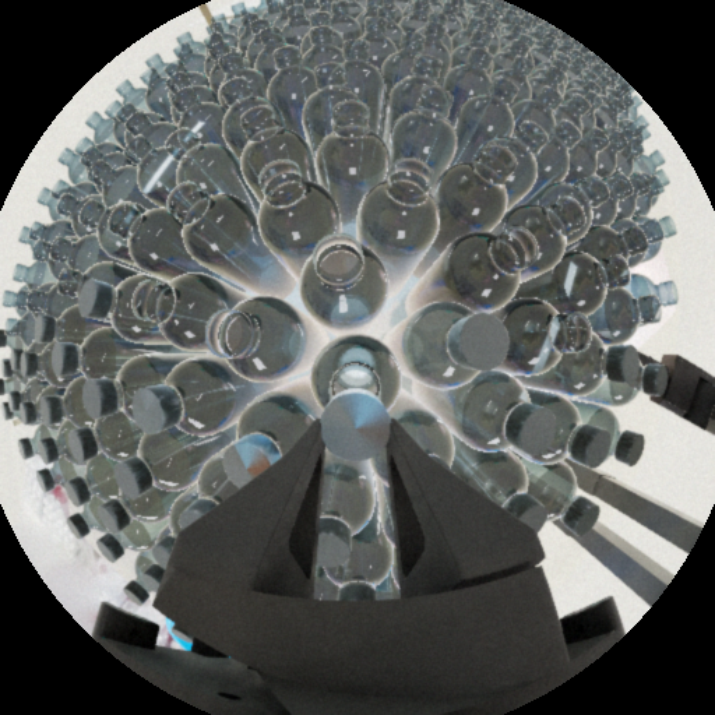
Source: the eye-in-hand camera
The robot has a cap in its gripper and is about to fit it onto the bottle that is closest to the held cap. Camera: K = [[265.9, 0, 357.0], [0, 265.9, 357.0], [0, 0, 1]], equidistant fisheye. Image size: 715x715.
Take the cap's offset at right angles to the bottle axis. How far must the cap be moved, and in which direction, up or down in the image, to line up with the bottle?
12 mm up
